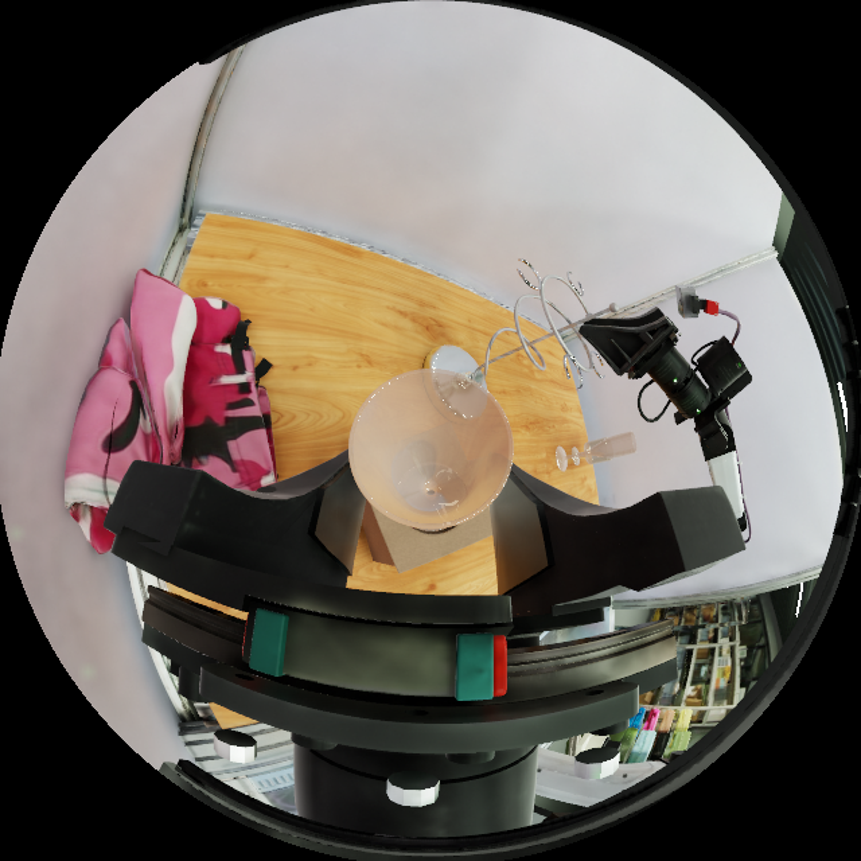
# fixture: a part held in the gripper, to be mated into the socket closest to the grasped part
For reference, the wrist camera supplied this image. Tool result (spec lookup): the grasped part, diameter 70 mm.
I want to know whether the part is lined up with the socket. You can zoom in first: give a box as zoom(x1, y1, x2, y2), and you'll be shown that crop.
zoom(360, 410, 520, 570)
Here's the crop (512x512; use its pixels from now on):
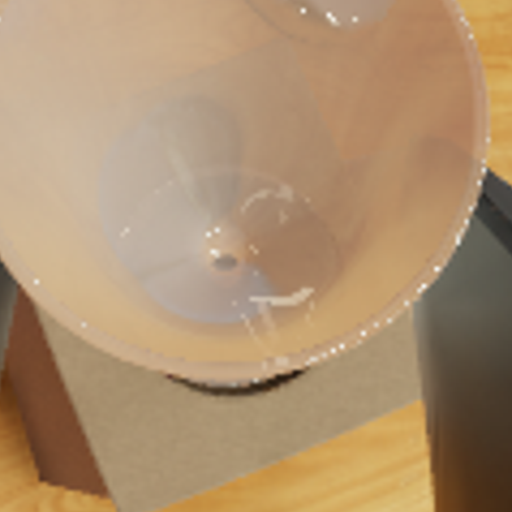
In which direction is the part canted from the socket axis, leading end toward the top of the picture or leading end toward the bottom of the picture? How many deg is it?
down, 0.2°
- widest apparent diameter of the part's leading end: 223 px
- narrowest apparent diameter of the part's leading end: 219 px
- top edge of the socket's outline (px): (232, 174)
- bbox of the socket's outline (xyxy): [119, 174, 344, 396]
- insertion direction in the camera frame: [0.00, 0.29, 0.96]
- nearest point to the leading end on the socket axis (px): (232, 284)
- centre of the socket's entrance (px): (232, 284)
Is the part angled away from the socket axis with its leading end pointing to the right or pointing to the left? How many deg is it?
right, 0.4°
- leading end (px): (225, 274)
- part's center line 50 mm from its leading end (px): (225, 259)
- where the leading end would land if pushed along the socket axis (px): (225, 275)
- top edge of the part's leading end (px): (225, 165)
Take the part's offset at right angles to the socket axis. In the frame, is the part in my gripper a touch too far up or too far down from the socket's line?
up
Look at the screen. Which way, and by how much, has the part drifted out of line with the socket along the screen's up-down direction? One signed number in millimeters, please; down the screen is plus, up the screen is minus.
-3.1 mm
